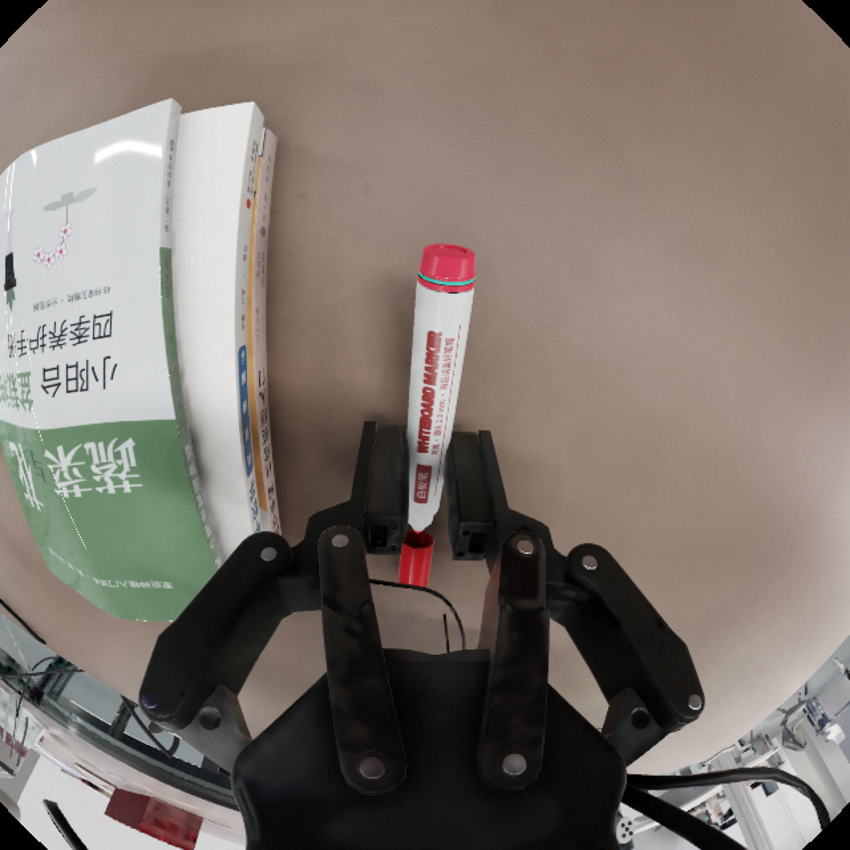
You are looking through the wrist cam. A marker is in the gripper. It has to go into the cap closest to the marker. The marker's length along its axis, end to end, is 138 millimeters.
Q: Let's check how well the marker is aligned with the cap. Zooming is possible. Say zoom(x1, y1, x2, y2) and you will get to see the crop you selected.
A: zoom(340, 430, 480, 570)
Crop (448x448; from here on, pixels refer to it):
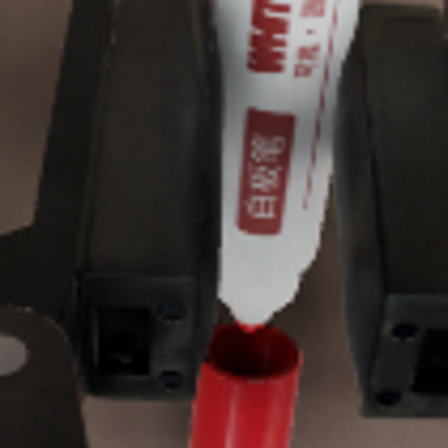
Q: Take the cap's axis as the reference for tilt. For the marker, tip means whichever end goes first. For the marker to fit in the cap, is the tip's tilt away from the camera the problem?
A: Yes
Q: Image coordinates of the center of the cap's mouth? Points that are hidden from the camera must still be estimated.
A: [249, 351]
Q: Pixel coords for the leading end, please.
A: [249, 328]
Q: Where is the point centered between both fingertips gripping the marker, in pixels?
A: [279, 61]
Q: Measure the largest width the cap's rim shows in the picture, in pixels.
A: 86 px
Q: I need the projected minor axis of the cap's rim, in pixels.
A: 52 px
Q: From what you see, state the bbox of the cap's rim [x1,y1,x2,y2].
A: [206, 325, 292, 377]
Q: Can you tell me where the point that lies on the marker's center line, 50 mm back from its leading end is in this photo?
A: [273, 117]
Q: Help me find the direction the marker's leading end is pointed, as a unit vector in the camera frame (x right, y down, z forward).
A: [-0.08, 0.74, 0.67]
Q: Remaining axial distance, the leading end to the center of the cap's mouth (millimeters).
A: 5.0 mm
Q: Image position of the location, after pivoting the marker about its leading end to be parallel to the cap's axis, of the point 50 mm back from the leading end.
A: [280, 37]
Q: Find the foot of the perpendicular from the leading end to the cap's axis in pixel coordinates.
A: [252, 326]
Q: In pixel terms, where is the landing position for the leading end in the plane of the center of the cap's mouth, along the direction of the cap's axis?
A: [246, 353]
